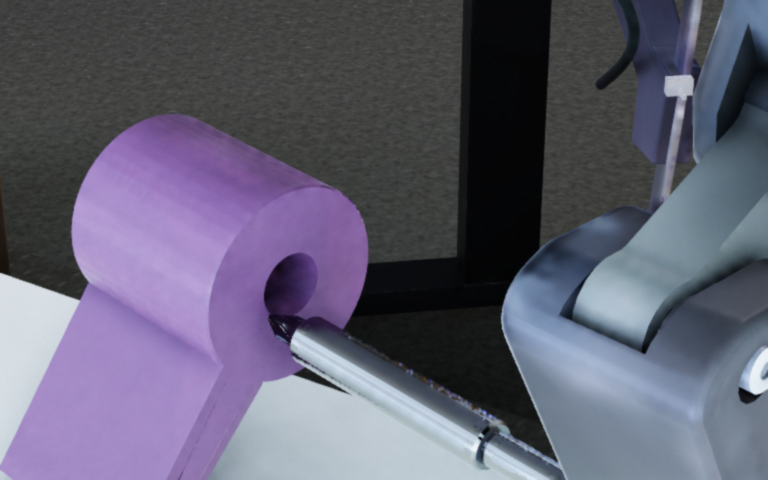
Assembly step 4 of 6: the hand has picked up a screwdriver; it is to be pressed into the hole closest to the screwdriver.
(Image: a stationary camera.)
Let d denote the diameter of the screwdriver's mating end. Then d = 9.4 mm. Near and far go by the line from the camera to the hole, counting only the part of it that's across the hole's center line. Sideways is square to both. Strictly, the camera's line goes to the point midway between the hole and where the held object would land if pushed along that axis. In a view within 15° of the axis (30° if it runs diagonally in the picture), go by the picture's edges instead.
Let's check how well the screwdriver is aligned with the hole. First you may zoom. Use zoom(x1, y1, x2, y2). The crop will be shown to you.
zoom(160, 210, 400, 450)
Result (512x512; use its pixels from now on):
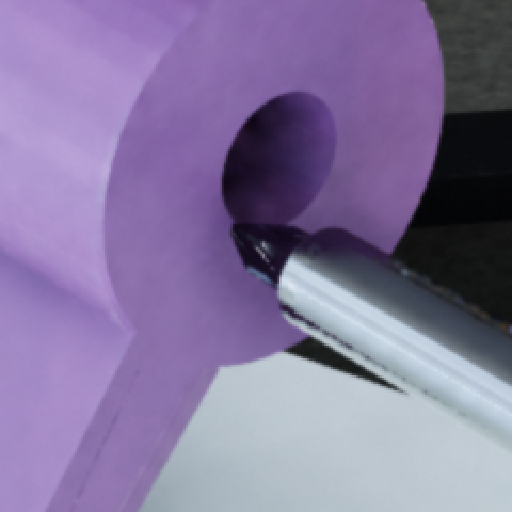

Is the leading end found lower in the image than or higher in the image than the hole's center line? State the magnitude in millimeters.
Lower, 7.1 mm

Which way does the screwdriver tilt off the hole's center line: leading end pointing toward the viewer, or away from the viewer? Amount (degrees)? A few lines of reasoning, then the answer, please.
If it were straight, the screwdriver would be seen about 48° from end-on
It's seen about 48° from end-on
Its rear end leans 48 - 48 = 0°
Answer: 0°

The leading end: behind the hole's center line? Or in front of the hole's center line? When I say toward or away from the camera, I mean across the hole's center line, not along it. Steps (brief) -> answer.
Leading end at (234, 226), hole at (279, 161)
Gap along the axis ≈ 0.7 mm
Pushed straight in, it lands at (229, 223)
Its miss has a component of 12.6 px toward the viewer
Scale that way ≈ 7.51 px/mm
Offset = 12.6 / 7.51 = 1.7 mm
Answer: In front
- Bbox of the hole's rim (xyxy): [221, 92, 336, 231]
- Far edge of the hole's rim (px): (322, 187)
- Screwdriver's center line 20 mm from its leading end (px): (383, 314)
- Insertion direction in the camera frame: [-0.68, -0.35, 0.64]
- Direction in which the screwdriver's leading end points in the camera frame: [-0.68, -0.35, 0.64]
